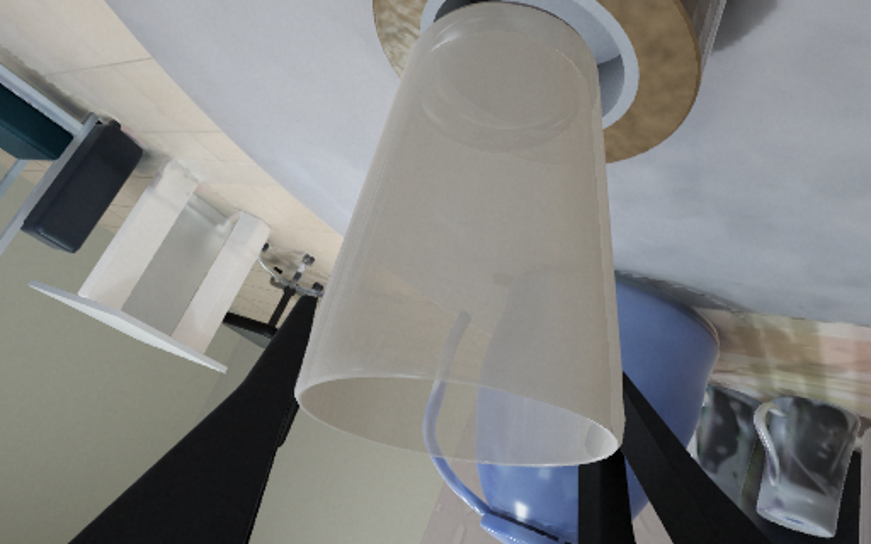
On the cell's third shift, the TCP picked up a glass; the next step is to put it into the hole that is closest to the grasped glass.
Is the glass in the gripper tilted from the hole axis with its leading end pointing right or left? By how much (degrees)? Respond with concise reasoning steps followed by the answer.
Leading end at (501, 76)
50 mm back along its center line: (481, 224)
If it were straight, that would be at (435, 223)
The difference has a component of 41.8 px right
At about 3.95 px/mm, that's 41.8 / 3.95 = 10.6 mm
Its rear end leans asin(10.6 / 50) = 12° that way, so its leading end points left
Answer: Left, 12°
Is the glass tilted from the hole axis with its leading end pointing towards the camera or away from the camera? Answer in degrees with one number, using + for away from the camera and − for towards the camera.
+8
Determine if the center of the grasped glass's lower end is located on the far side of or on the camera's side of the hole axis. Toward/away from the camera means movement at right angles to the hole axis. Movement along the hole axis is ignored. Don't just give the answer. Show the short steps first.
Leading end at (501, 76), hole at (523, 65)
Gap along the axis ≈ 9.2 mm
Pushed straight in, it lands at (512, 52)
Its miss has a component of 6.7 px towards the camera
Scale that way ≈ 2.35 px/mm
Offset = 6.7 / 2.35 = 2.9 mm
Answer: Camera's side
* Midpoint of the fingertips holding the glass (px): (461, 348)
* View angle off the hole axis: 50°
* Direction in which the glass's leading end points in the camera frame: [0.15, -0.88, 0.45]
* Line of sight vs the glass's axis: 45°
